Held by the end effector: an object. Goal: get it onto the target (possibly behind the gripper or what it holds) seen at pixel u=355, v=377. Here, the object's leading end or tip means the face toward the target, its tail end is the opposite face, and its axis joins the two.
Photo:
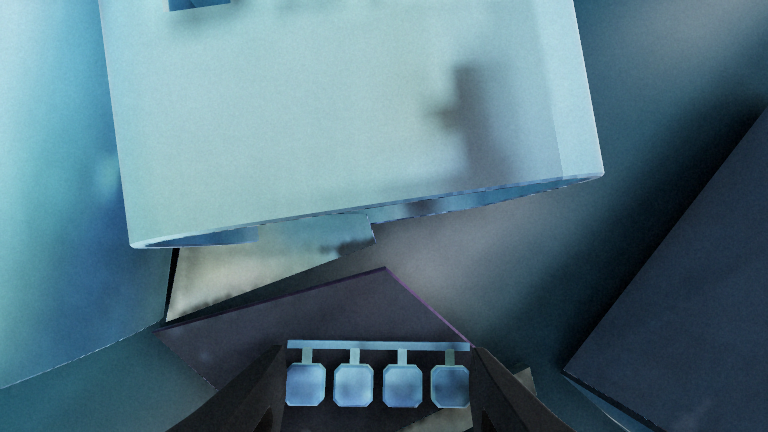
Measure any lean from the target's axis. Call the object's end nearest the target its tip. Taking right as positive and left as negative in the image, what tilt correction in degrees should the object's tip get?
-3.2°
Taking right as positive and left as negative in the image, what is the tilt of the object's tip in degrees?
3.2°
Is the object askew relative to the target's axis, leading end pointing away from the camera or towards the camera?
Away
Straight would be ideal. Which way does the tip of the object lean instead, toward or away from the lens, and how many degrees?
Away from the lens, 10.0°
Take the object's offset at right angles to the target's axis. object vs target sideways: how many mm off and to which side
6.5 mm, right
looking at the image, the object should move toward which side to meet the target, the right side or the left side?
the left side
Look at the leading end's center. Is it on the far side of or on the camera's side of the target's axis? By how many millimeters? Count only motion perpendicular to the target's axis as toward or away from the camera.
Camera's side, 2.3 mm
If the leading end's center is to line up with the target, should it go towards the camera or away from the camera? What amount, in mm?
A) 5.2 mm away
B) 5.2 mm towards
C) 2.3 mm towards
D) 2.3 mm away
D
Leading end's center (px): (378, 371)
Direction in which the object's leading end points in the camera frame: [-0.01, 0.22, 0.98]
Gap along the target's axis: 6.3 mm
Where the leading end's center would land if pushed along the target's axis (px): (376, 365)
